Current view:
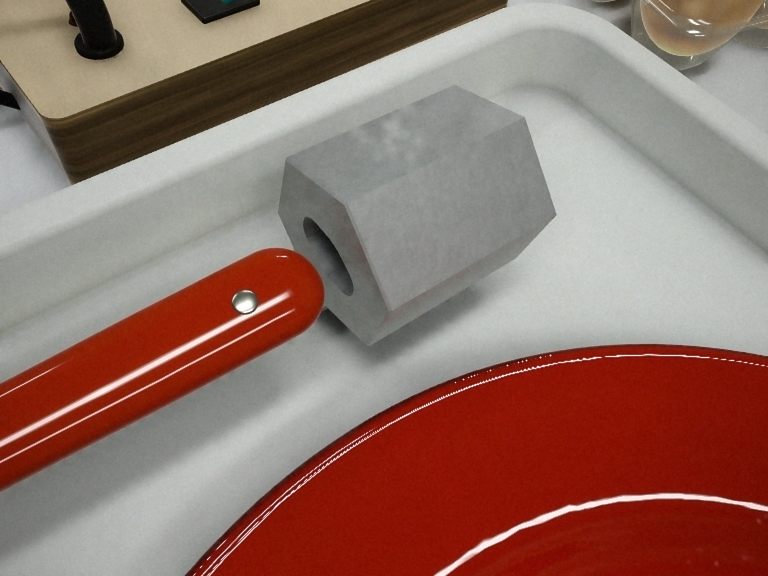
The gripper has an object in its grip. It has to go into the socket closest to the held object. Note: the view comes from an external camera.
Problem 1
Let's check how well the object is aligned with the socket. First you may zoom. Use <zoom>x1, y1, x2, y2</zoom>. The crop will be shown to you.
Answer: <zoom>100, 120, 550, 570</zoom>
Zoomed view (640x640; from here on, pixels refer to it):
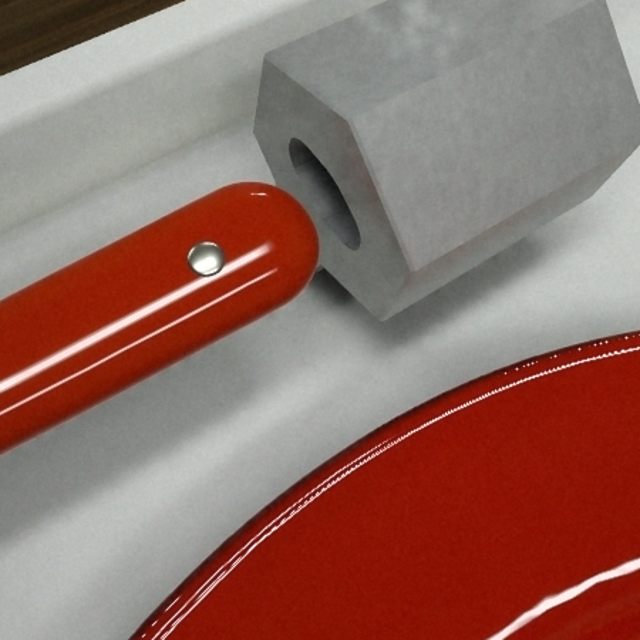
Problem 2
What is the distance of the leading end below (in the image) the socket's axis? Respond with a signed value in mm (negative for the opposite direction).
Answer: 1.9
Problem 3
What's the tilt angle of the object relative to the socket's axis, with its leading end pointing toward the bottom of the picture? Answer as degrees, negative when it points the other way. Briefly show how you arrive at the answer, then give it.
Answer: Leading end at (308, 217)
30 mm back along its center line: (112, 318)
If it were straight, that would be at (113, 319)
The difference has a component of 1.4 px toward the top of the picture
At about 7.75 px/mm, that's 1.4 / 7.75 = 0.2 mm
Its back end leans asin(0.2 / 30) = 0° that way
=> 0
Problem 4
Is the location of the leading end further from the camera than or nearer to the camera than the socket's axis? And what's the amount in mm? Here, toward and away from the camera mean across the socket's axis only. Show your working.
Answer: Leading end at (308, 217), socket at (323, 194)
Gap along the axis ≈ 7.3 mm
Pushed straight in, it lands at (350, 195)
Its miss has a component of 23.6 px nearer to the camera
Scale that way ≈ 2.35 px/mm
Offset = 23.6 / 2.35 = 10.0 mm
=> 10.0 mm nearer
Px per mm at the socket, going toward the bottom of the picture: 6.5
